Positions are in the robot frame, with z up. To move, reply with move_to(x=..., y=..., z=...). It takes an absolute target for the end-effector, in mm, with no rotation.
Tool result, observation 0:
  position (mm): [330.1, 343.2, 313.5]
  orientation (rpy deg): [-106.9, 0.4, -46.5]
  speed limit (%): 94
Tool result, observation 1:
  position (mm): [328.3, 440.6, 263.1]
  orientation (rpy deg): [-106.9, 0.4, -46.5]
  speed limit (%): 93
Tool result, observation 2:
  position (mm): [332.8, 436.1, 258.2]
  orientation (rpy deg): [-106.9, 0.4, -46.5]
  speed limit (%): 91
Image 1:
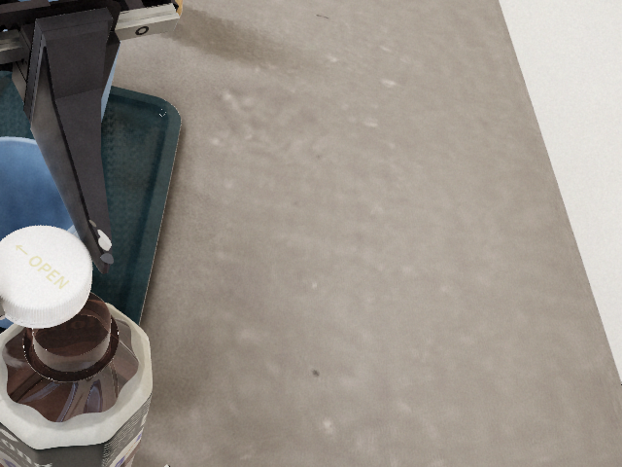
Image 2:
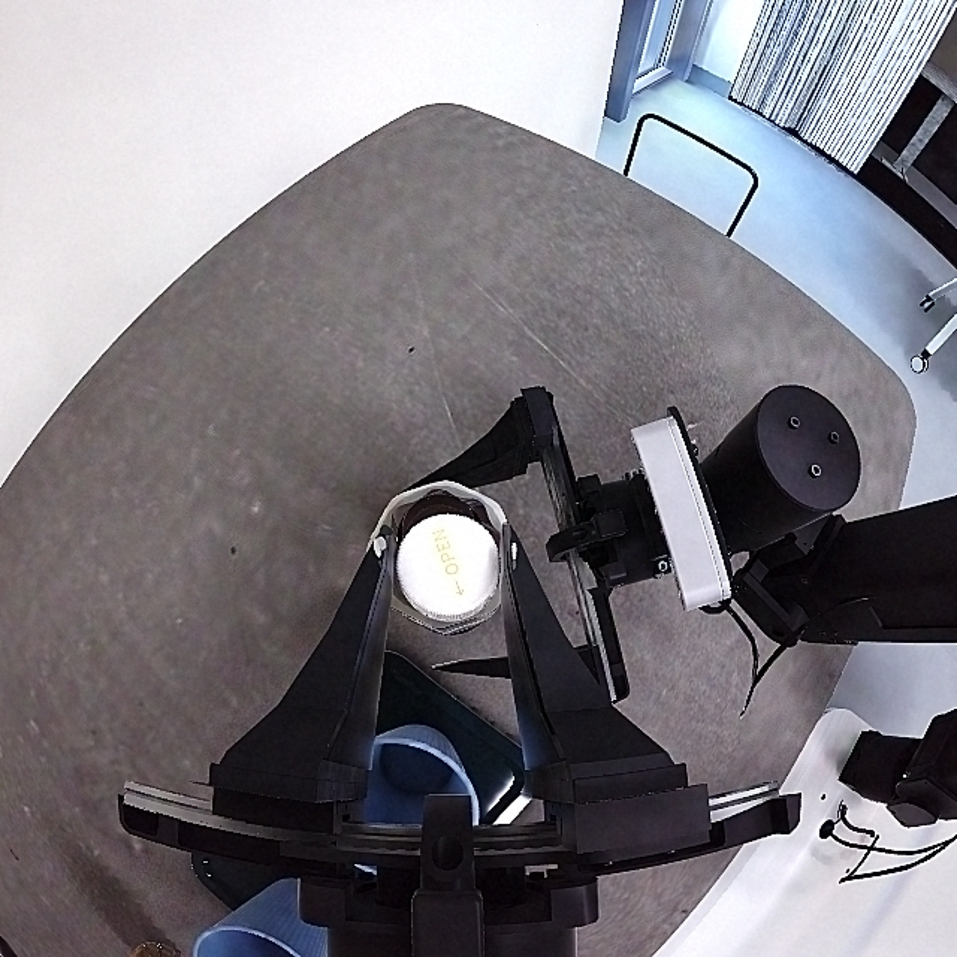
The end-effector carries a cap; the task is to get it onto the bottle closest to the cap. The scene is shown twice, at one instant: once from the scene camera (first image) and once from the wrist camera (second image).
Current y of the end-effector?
436.1 mm

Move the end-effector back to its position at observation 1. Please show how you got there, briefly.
Now at [332.8, 436.1, 258.2]
Move by [-4.5, 4.5, 4.9]
x: 332.8 - 4.5 = 328.3
y: 436.1 + 4.5 = 440.6
z: 258.2 + 4.9 = 263.1
Final answer: move_to(x=328.3, y=440.6, z=263.1)
